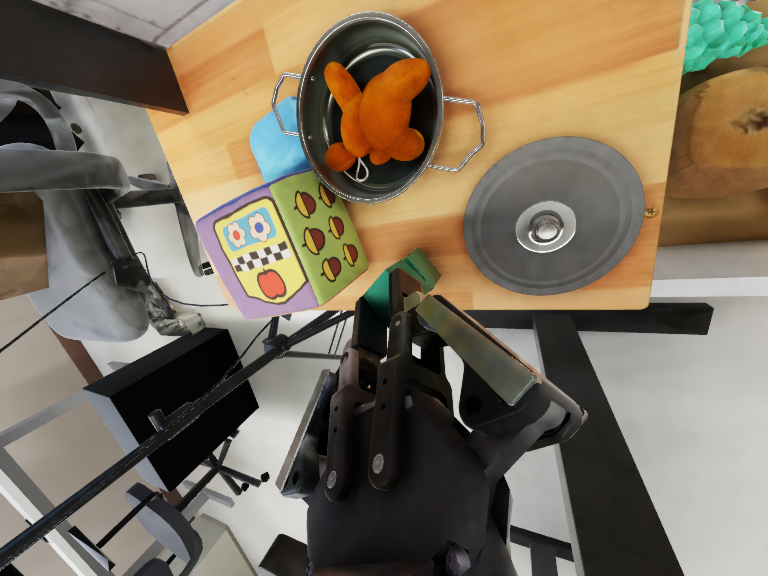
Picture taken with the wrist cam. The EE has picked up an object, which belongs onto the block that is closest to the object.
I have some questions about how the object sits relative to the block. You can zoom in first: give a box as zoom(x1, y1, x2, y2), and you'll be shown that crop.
zoom(340, 220, 450, 330)
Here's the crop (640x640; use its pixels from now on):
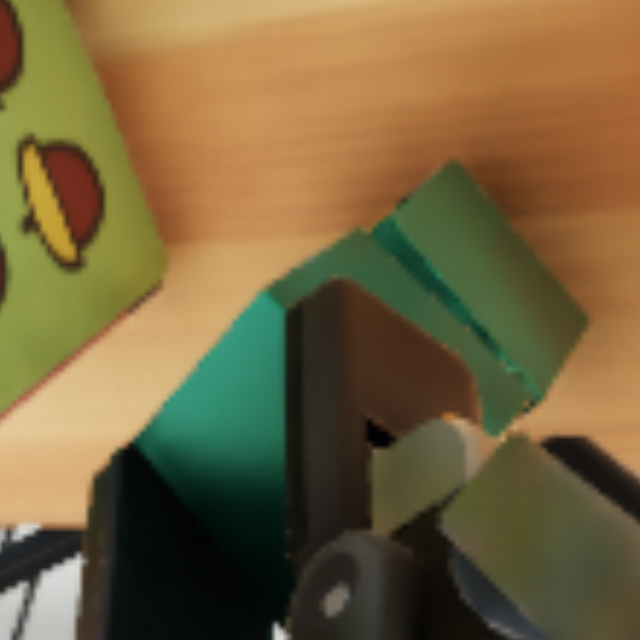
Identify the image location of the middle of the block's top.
(380, 374)
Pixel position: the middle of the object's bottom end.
(371, 388)
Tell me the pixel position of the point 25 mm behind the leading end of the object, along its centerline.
(293, 459)
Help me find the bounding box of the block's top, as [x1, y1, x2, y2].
[226, 213, 545, 522]
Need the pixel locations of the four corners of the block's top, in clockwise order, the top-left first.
(226, 348), (387, 213), (545, 402), (374, 522)
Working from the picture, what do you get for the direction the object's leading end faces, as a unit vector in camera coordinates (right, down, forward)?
[0.41, -0.32, 0.86]
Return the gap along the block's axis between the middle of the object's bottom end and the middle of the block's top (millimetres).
3.2 mm
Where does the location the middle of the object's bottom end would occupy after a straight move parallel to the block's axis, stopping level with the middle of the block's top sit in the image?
(379, 378)
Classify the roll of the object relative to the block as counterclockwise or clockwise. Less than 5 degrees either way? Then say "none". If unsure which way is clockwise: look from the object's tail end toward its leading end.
Counterclockwise
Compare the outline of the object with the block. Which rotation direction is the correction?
Clockwise
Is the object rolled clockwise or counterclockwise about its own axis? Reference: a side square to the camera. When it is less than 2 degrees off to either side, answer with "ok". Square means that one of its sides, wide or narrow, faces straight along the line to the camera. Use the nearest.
Counterclockwise
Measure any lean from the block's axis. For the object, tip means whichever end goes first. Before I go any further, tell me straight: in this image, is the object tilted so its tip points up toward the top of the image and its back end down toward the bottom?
No
